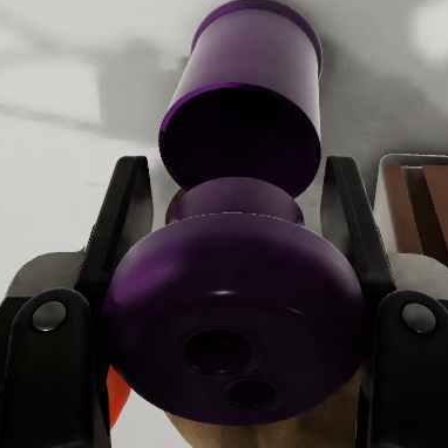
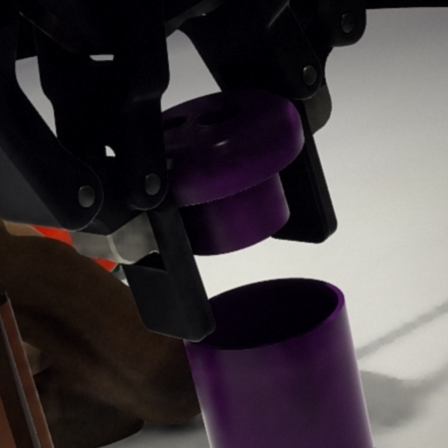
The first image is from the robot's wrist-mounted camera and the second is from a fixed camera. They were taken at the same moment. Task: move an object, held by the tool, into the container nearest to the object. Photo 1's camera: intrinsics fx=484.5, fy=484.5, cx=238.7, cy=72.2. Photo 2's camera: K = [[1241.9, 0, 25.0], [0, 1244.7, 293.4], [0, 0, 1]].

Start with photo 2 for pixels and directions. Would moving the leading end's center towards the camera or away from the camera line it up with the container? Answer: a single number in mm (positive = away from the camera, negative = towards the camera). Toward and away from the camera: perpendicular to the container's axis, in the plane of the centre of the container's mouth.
2
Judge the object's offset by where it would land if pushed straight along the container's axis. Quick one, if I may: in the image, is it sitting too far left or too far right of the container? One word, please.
left
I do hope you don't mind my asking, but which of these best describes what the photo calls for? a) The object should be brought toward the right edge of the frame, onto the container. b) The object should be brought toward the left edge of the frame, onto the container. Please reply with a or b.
a
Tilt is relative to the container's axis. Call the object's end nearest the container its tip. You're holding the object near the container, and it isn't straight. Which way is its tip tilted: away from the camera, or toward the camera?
away
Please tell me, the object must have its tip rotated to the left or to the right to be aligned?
To the left.
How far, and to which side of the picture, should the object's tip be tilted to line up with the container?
4° to the left
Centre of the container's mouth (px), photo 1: (238, 152)
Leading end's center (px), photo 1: (237, 228)
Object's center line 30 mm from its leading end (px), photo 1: (233, 370)
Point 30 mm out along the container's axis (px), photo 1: (220, 244)
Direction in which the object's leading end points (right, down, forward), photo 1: [0.02, -0.49, 0.87]
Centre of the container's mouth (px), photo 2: (261, 311)
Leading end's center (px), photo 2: (232, 227)
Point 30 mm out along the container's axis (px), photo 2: (237, 204)
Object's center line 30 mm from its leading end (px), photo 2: (199, 118)
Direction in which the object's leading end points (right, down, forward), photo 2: [0.34, 0.86, 0.39]
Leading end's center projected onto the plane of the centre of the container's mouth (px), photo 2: (253, 316)
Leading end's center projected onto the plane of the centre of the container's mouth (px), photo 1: (248, 154)
